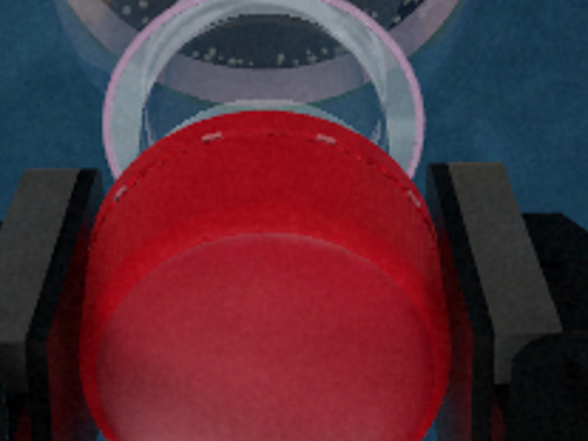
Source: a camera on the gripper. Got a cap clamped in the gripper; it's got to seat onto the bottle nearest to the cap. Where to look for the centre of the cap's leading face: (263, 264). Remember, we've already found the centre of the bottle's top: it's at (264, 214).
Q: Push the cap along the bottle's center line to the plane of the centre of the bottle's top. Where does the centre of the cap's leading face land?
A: (264, 198)
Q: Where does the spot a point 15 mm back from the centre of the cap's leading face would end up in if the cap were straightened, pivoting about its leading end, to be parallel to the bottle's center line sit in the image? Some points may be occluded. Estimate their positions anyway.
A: (263, 366)
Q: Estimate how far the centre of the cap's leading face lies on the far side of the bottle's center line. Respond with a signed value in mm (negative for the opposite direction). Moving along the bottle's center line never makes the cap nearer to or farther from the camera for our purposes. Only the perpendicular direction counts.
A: -1.8
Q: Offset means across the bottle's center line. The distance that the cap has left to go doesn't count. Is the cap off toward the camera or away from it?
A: toward
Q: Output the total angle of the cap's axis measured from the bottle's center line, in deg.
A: 1 degree
